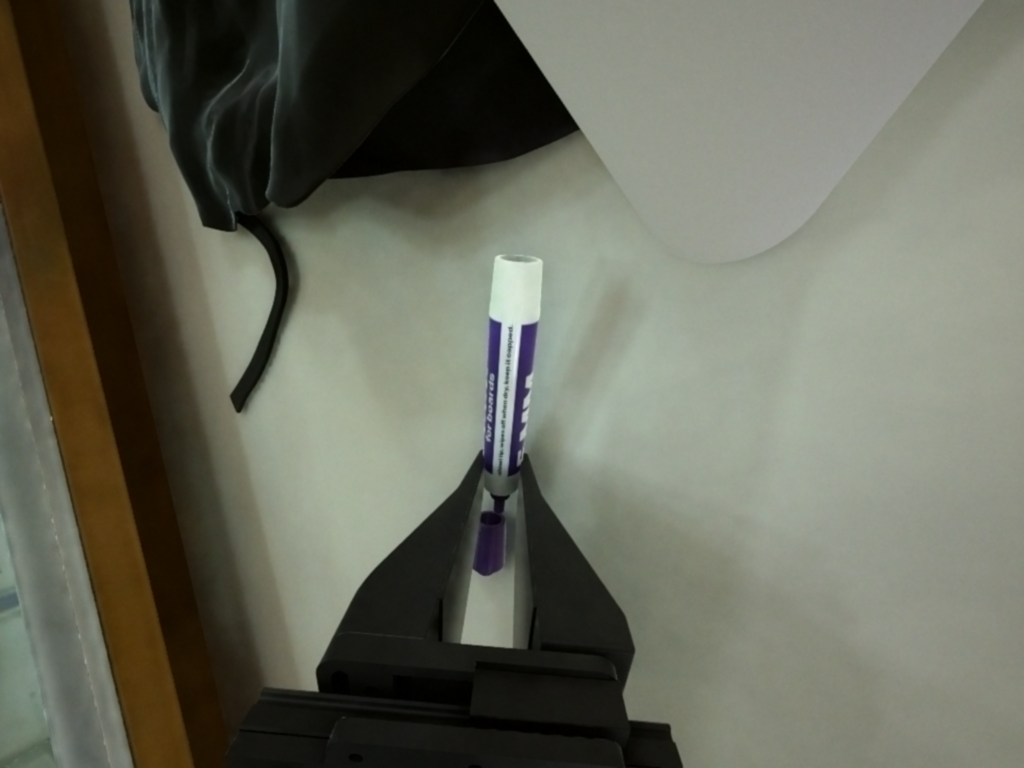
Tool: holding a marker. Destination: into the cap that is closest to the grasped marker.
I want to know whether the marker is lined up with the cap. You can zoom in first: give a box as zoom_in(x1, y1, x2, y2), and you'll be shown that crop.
zoom_in(420, 450, 560, 590)
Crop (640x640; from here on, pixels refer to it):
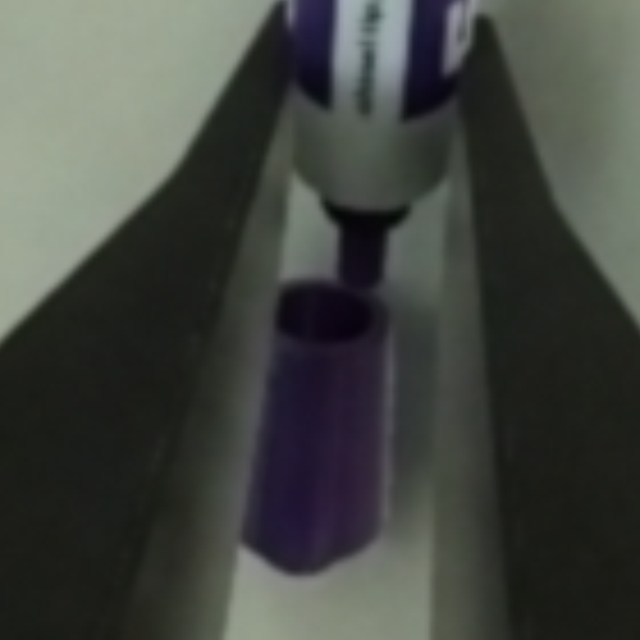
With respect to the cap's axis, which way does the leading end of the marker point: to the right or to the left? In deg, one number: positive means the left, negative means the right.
-1
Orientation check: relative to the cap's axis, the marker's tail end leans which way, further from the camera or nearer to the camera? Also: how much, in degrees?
19 degrees nearer
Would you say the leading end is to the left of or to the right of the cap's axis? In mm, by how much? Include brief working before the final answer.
Leading end at [359, 283], cap at [321, 313]
Gap along the axis ≈ 7.4 mm
Pushed straight in, it lands at [353, 349]
Its miss has a component of 35.1 px to the right
Scale that way ≈ 9.59 px/mm
Offset = 35.1 / 9.59 = 3.7 mm
Answer: 3.7 mm right
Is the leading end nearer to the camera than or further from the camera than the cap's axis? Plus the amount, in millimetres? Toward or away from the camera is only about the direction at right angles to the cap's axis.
5.9 mm nearer
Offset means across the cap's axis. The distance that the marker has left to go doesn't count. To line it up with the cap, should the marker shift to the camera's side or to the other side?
the other side
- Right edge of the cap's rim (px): [373, 318]
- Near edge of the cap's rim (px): [317, 344]
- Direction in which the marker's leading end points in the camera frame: [-0.07, 0.87, 0.49]
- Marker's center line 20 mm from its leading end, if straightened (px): [377, 99]
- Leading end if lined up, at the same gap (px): [326, 250]
